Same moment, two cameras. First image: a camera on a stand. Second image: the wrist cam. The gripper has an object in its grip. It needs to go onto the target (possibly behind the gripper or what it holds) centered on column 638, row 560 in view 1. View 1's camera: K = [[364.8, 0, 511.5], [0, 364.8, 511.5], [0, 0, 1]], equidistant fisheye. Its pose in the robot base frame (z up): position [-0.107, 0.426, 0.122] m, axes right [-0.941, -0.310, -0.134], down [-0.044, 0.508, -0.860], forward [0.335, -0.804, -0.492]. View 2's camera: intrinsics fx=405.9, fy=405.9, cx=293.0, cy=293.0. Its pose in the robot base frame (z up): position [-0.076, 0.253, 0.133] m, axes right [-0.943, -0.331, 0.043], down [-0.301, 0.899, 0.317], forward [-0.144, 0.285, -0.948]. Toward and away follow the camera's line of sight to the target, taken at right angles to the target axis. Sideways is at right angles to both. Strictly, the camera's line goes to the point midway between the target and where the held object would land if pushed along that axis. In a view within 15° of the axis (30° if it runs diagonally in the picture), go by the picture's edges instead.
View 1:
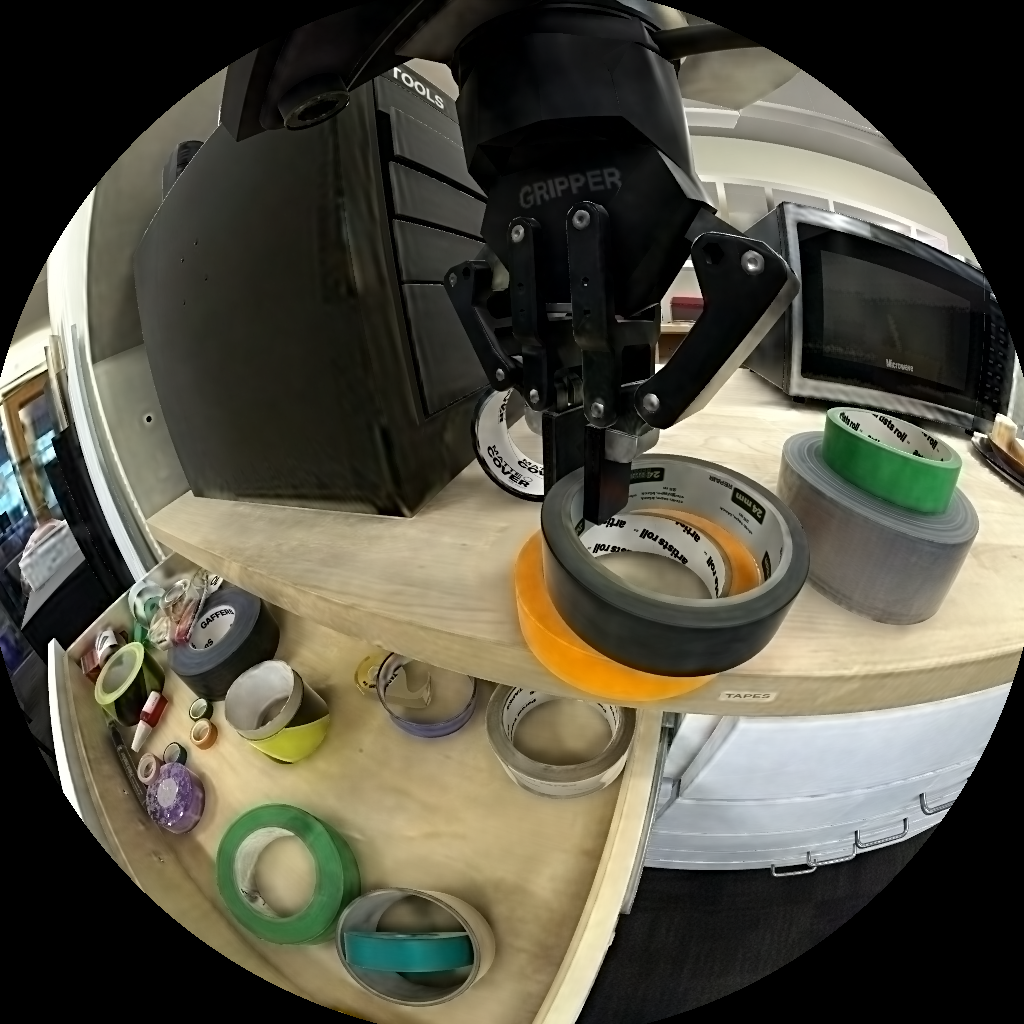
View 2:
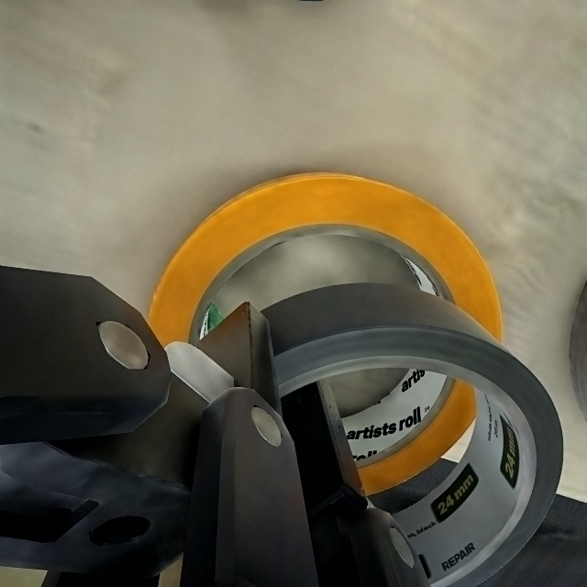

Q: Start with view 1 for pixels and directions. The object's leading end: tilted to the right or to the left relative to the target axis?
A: Left
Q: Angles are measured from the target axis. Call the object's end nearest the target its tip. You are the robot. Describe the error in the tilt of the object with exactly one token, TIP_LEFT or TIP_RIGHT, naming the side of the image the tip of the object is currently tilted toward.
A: TIP_LEFT
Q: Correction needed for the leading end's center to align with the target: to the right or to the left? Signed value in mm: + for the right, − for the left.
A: -12.5
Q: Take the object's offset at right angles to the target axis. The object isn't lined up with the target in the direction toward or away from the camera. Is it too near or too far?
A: Too near
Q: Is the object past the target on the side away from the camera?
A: No
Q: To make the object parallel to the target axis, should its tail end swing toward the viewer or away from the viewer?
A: Away
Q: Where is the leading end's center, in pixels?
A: (669, 567)
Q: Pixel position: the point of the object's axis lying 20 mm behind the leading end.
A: (678, 523)
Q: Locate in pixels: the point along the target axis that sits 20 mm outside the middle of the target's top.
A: (641, 519)
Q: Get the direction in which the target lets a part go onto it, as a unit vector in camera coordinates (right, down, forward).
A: [0.13, 0.86, 0.49]
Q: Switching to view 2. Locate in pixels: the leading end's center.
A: (349, 433)
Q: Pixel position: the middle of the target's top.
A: (326, 362)
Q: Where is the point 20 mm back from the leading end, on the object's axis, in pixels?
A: (366, 490)
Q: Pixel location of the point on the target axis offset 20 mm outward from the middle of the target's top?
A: (336, 400)
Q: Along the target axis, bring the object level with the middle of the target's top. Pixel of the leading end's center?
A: (343, 413)
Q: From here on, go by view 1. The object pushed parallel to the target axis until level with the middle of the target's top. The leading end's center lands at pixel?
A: (666, 585)
